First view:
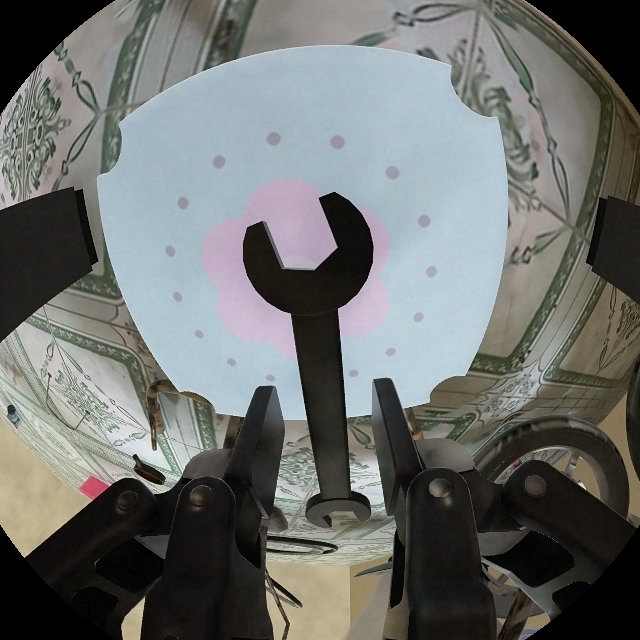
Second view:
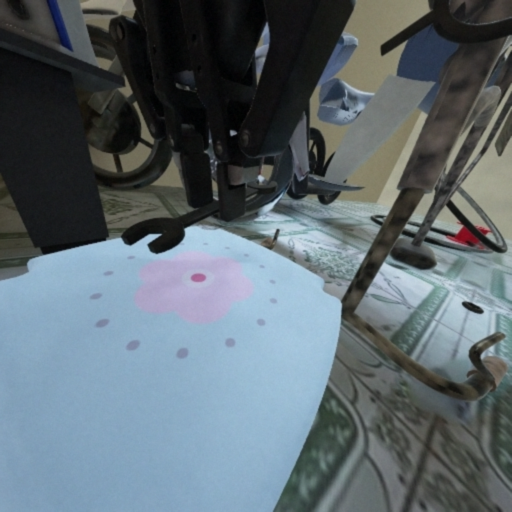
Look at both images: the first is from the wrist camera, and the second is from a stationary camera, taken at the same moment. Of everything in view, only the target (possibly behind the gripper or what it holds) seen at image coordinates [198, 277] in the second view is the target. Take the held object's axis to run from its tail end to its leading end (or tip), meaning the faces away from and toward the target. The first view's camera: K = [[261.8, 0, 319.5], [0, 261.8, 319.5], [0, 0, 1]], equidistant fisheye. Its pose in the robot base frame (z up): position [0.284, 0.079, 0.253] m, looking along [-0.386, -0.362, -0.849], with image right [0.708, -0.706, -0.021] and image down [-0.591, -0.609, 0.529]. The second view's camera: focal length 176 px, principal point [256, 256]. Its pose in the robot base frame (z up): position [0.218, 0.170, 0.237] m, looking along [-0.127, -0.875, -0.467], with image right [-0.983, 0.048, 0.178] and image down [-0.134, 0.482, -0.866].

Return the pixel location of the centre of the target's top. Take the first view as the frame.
[295, 281]
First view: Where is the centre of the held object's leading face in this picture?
[330, 418]
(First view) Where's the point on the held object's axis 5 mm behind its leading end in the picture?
[330, 427]
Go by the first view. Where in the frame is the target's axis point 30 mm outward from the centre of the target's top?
[286, 317]
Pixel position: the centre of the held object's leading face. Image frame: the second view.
[220, 208]
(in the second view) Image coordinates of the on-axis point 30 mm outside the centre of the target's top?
[199, 243]
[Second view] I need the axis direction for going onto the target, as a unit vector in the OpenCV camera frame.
[-0.18, 0.87, 0.47]
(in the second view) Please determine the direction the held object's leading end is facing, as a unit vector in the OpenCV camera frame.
[-0.01, 0.77, 0.64]
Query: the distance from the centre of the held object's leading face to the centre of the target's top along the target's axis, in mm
49 mm
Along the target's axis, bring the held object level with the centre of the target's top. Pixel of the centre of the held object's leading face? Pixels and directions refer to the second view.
[216, 259]
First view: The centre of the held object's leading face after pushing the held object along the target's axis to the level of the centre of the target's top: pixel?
[329, 335]
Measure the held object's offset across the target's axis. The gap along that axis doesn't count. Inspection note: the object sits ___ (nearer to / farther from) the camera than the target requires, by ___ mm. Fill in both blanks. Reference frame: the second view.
Farther from, 29 mm
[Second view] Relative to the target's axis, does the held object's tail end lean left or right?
Left
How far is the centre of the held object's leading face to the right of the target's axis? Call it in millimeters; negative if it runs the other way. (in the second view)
+14
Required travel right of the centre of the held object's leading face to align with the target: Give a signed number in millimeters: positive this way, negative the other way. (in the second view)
-14
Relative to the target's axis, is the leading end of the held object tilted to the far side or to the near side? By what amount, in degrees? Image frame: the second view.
Far side, 9°
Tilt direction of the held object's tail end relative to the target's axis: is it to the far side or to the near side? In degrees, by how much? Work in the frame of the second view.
Near side, 9°
